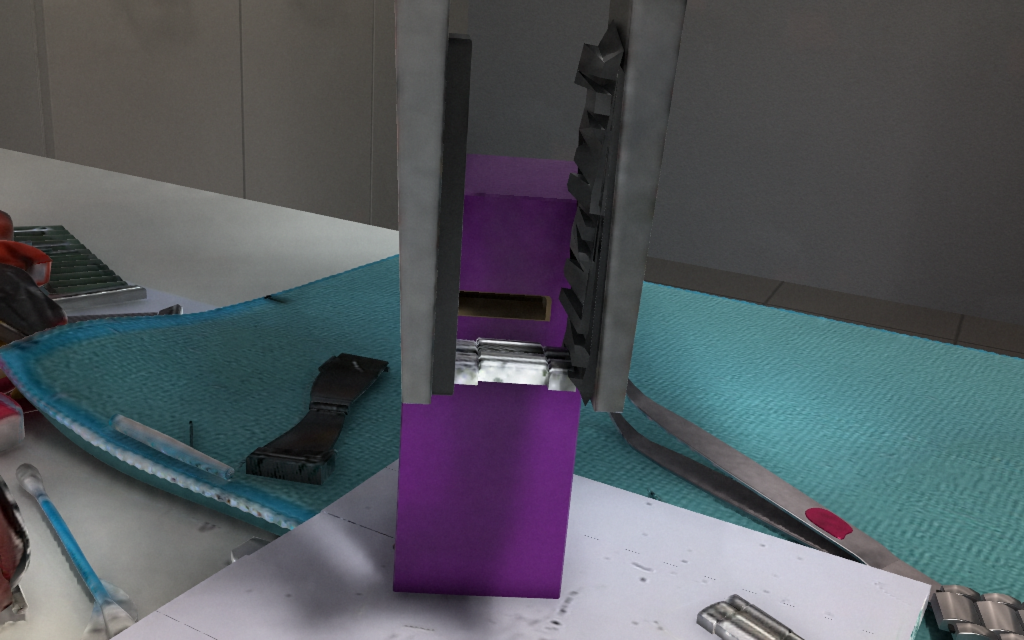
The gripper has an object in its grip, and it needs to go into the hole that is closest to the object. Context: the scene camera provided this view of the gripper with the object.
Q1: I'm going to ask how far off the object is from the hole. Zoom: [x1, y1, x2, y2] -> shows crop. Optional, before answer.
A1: [360, 250, 610, 500]
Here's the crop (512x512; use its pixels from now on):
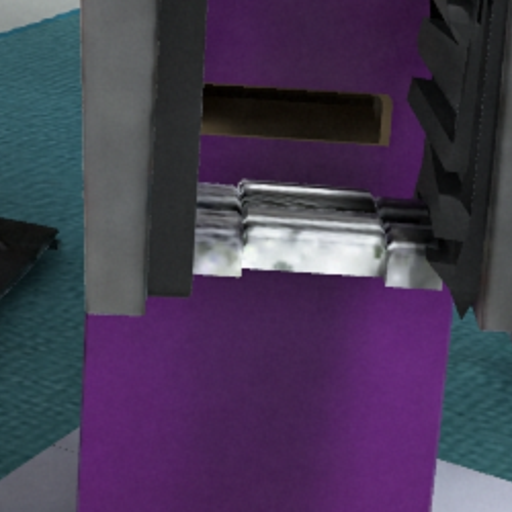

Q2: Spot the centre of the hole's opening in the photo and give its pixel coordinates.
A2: [270, 112]

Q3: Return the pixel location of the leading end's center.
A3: [303, 197]

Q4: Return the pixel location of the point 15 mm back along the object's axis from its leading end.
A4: [313, 258]

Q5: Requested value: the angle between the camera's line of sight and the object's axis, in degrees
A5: 16 deg

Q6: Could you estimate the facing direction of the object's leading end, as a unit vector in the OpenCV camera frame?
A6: [-0.05, -0.25, 0.97]

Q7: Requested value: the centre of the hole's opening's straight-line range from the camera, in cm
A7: 19.1 cm

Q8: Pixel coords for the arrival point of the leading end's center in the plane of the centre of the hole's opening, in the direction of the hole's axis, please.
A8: [296, 92]

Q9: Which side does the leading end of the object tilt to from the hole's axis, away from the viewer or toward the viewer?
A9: away

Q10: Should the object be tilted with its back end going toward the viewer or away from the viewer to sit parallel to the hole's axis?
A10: away

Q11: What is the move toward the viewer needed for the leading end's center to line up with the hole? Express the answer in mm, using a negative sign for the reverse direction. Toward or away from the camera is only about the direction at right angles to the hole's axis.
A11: -1.7

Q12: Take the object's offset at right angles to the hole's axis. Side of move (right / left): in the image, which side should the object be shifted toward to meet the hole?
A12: Left

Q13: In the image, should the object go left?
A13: Yes

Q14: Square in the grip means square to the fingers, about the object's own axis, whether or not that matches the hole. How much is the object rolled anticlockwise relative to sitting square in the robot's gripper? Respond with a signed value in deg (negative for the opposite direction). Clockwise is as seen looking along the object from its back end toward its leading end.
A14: -1

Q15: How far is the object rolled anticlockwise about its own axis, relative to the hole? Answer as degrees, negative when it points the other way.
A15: -1
